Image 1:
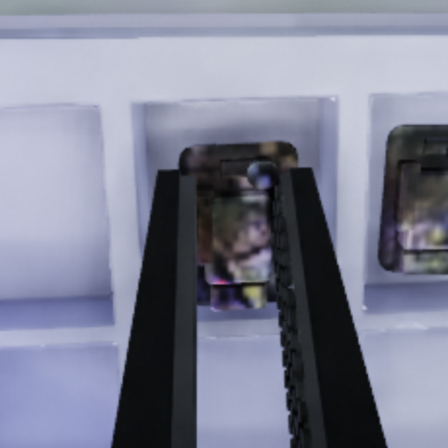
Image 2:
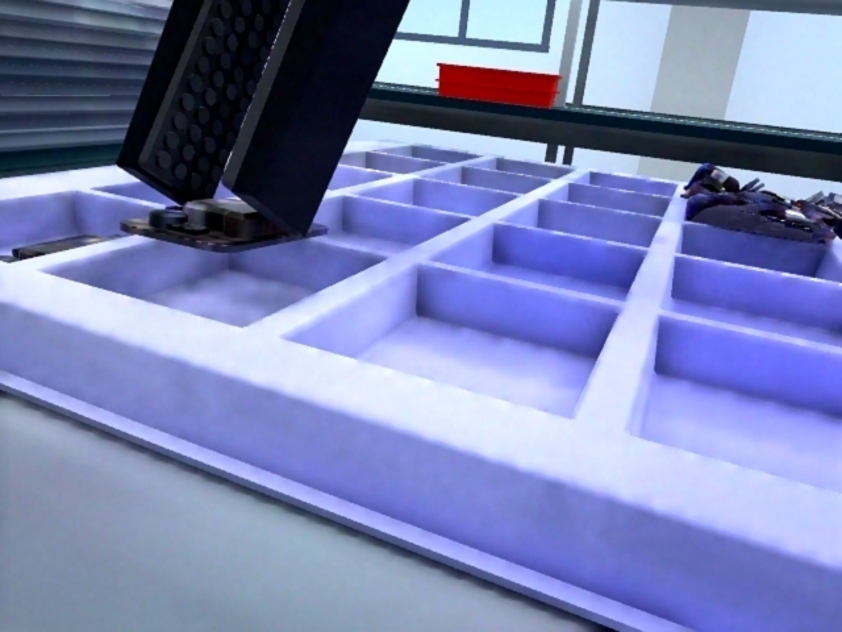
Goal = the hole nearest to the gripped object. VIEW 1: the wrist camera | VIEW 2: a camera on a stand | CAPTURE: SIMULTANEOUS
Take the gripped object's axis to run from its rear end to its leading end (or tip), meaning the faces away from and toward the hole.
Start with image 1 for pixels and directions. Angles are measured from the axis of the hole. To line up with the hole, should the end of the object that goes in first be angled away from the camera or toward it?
away
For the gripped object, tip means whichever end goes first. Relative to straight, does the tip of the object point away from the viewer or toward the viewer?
toward
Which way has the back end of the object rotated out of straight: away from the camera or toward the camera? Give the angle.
Away from the camera, 4°
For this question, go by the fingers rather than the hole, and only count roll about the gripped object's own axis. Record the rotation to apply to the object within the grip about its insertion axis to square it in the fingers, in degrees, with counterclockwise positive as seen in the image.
-2°
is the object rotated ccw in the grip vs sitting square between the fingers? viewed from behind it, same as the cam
yes
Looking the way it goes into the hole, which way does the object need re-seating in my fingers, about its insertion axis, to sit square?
Clockwise
